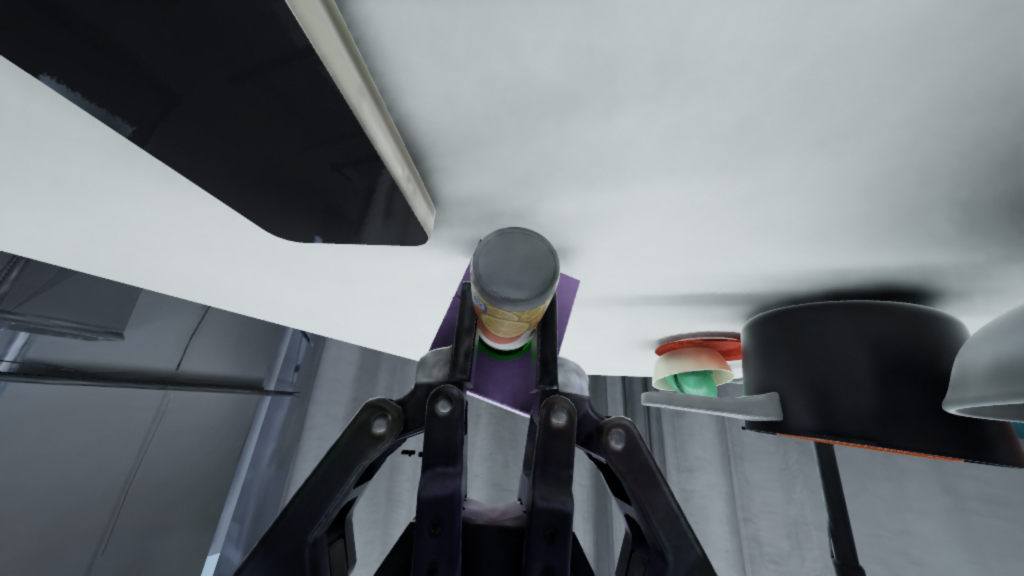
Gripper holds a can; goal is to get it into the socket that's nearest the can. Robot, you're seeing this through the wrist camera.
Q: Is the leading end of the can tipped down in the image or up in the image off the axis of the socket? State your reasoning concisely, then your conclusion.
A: Leading end at (505, 320)
50 mm back along its center line: (516, 263)
If it were straight, that would be at (534, 279)
The difference has a component of 15.8 px up in the image
At about 3.11 px/mm, that's 15.8 / 3.11 = 5.1 mm
Its back end leans asin(5.1 / 50) = 6° that way, so its leading end points down in the image
So: down
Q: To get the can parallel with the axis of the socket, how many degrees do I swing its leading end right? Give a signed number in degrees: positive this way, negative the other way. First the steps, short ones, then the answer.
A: Leading end at (505, 320)
50 mm back along its center line: (516, 263)
If it were straight, that would be at (534, 279)
The difference has a component of 17.3 px left
At about 3.3 px/mm, that's 17.3 / 3.3 = 5.2 mm
Its back end leans asin(5.2 / 50) = 6° that way, so its leading end points right
So: -6
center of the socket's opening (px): (505, 324)
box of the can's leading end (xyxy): [475, 293, 535, 350]
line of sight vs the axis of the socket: 16°
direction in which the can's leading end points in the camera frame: [-0.08, 0.44, 0.90]
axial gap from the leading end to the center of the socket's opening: 6.4 mm
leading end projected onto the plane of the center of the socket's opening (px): (503, 324)
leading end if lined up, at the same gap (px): (507, 320)
